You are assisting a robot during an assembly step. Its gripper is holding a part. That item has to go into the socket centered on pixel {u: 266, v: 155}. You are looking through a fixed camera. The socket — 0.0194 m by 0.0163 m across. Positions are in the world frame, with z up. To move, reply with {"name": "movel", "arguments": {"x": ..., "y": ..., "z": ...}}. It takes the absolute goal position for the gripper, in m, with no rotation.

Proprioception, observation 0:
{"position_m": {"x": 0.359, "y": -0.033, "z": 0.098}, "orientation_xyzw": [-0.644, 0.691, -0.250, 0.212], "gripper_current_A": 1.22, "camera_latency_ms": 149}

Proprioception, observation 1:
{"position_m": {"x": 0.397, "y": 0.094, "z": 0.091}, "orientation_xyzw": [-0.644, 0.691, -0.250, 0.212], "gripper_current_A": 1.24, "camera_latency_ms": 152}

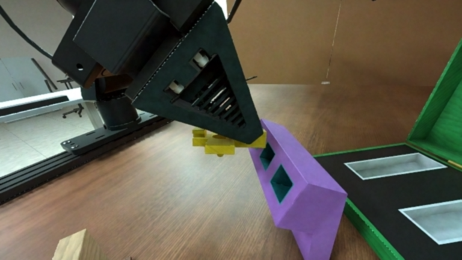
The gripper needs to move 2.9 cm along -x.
{"name": "movel", "arguments": {"x": 0.368, "y": 0.094, "z": 0.091}}
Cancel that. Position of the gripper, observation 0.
{"x": 0.359, "y": -0.033, "z": 0.098}
